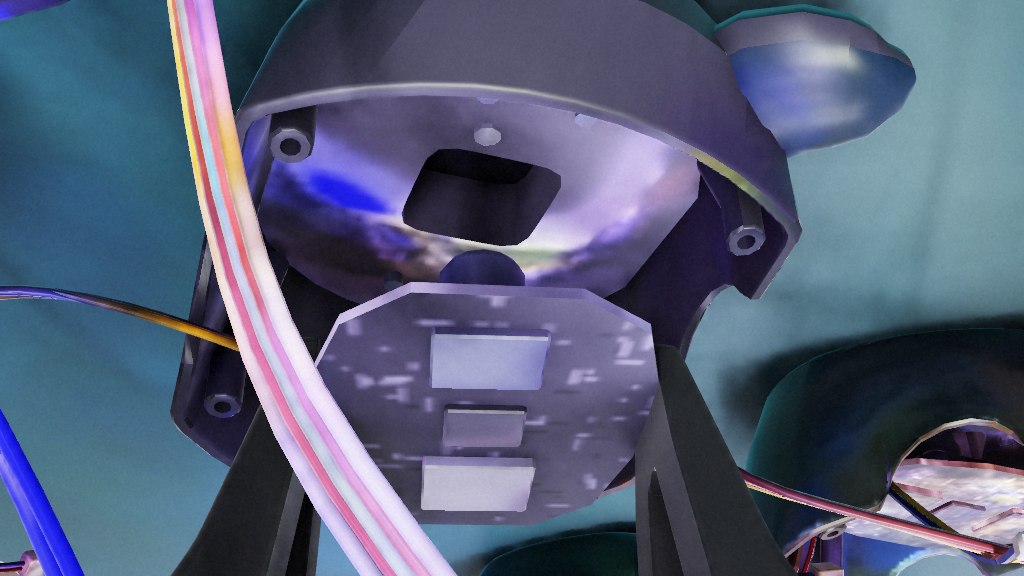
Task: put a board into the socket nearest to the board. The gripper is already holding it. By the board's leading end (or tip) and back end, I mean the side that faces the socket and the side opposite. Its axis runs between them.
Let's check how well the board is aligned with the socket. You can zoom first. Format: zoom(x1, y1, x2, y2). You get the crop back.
zoom(290, 0, 760, 470)
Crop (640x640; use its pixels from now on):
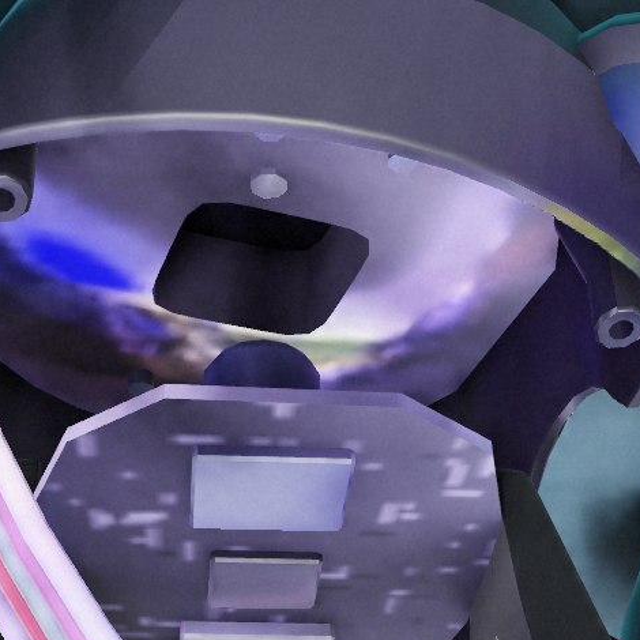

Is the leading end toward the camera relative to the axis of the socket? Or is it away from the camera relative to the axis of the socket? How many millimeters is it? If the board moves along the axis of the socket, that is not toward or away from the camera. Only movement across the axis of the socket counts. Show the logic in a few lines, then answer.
Leading end at (261, 367), socket at (258, 272)
Gap along the axis ≈ 16.0 mm
Pushed straight in, it lands at (260, 244)
Its miss has a component of 27.6 px toward the camera
Scale that way ≈ 5.64 px/mm
Offset = 27.6 / 5.64 = 4.9 mm
Answer: toward, 4.9 mm
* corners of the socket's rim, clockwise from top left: (194, 193), (383, 234), (314, 341), (141, 308)
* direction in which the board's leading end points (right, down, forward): [-0.02, -0.84, 0.55]
